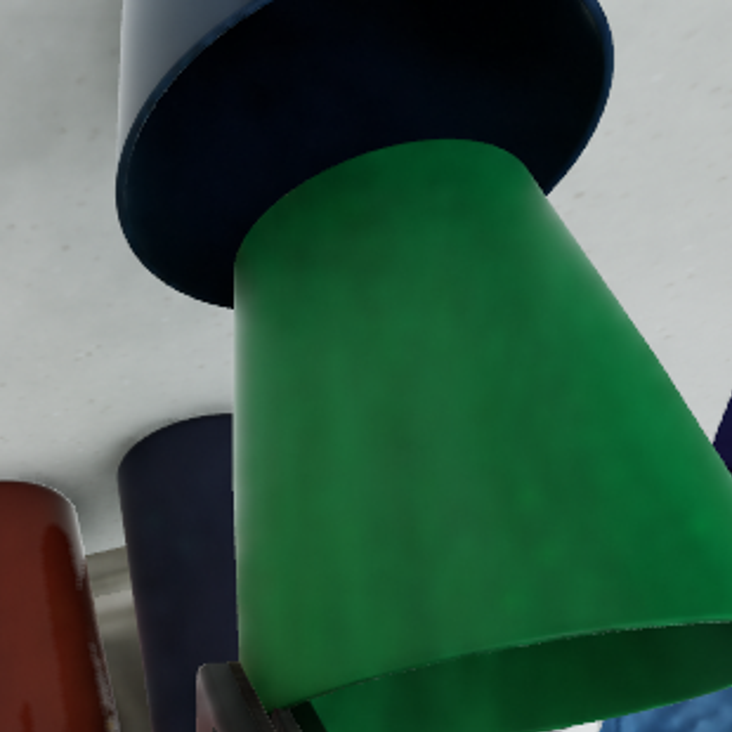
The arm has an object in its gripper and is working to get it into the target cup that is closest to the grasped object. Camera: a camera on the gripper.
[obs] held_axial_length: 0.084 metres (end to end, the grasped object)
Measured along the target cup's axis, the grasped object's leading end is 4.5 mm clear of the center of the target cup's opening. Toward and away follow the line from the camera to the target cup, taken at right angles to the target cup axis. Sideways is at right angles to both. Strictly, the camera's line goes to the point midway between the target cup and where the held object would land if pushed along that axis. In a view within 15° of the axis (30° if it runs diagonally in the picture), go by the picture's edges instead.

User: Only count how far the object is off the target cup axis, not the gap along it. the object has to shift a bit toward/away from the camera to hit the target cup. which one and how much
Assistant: toward, 16.2 mm
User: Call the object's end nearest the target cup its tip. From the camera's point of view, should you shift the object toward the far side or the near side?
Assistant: The near side
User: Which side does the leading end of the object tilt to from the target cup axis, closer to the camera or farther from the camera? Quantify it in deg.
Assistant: closer, 5 degrees
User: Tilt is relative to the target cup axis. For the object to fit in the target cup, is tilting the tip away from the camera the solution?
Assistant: Yes
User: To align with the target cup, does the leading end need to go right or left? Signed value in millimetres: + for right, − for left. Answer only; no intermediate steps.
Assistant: -0.1
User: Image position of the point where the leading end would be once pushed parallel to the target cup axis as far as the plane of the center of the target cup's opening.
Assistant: (371, 221)
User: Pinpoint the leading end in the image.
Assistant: (377, 240)
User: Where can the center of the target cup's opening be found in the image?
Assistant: (352, 163)
